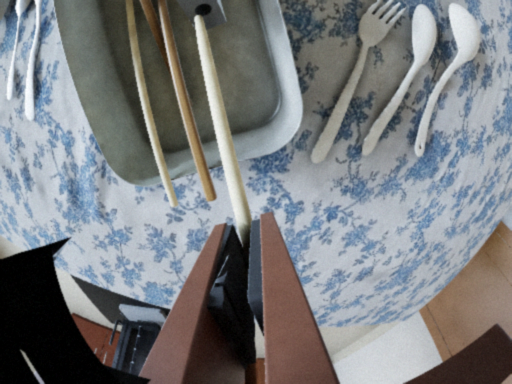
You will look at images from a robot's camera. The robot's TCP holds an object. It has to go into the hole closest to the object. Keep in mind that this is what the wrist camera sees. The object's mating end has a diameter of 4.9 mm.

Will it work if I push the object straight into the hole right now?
No. Move the object 2.9 mm to the right and 3.1 mm nearer to the camera. Then slide it straight in.
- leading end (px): (198, 16)
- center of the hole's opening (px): (203, 9)
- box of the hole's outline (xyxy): [194, 3, 211, 15]
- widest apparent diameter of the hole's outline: 17 px
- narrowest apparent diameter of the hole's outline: 12 px
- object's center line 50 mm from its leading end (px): (216, 101)
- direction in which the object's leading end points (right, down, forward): [-0.24, -0.97, 0.04]
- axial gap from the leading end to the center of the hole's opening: 1.0 mm
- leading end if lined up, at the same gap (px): (203, 11)
